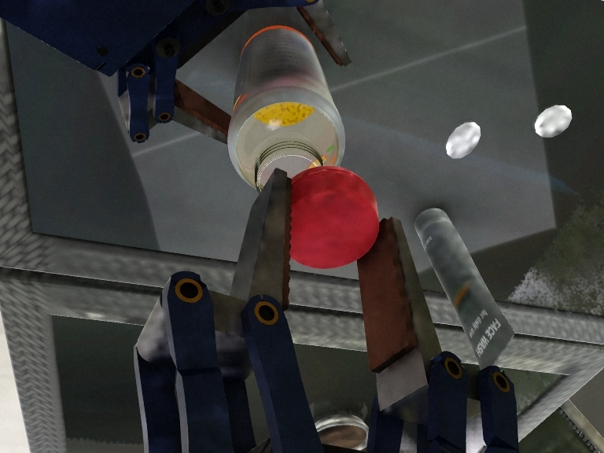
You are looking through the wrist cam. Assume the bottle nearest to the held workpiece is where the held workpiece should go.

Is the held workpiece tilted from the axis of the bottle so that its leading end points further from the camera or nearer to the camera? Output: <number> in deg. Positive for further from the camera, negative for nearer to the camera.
-1
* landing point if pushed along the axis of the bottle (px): (318,178)
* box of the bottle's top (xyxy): [256, 153, 325, 211]
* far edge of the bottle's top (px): (296,211)
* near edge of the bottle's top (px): (285,153)
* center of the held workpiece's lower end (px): (323,205)
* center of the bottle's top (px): (291,183)
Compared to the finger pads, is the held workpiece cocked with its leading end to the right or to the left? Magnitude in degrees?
0 degrees
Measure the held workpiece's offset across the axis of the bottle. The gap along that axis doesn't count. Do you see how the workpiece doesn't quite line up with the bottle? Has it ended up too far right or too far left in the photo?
It's ended up too far right.
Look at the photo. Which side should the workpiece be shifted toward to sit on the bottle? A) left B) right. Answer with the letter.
A
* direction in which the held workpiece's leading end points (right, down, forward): [-0.06, -0.62, 0.78]
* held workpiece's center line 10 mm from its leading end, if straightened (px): (327,220)
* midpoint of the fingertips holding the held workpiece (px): (327,215)
